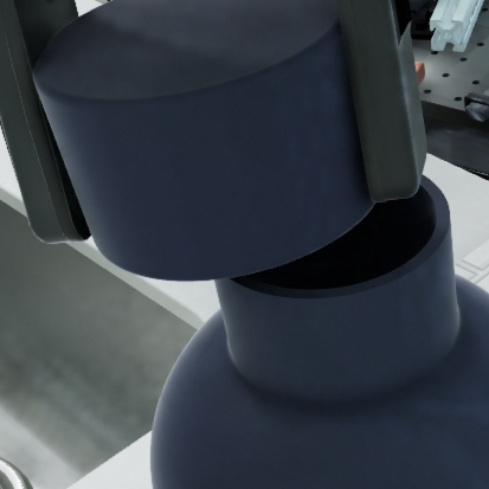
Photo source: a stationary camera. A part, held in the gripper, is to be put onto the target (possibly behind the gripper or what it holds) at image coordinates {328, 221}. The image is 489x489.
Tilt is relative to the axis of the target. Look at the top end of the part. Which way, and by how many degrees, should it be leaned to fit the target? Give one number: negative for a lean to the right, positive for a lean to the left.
-4°
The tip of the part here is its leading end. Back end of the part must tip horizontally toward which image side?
Right
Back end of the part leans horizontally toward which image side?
Left
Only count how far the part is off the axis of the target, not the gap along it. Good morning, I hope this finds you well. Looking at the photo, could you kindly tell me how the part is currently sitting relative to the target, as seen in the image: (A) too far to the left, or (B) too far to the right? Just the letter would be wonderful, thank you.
A
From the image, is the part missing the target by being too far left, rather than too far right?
Yes
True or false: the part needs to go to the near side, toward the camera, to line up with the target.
False
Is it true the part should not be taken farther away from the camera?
No
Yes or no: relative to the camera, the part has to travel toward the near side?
No
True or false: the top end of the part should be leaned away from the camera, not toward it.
False
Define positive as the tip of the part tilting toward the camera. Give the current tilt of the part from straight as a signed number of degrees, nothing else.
5
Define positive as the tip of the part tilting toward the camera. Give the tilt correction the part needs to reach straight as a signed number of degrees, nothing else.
-5
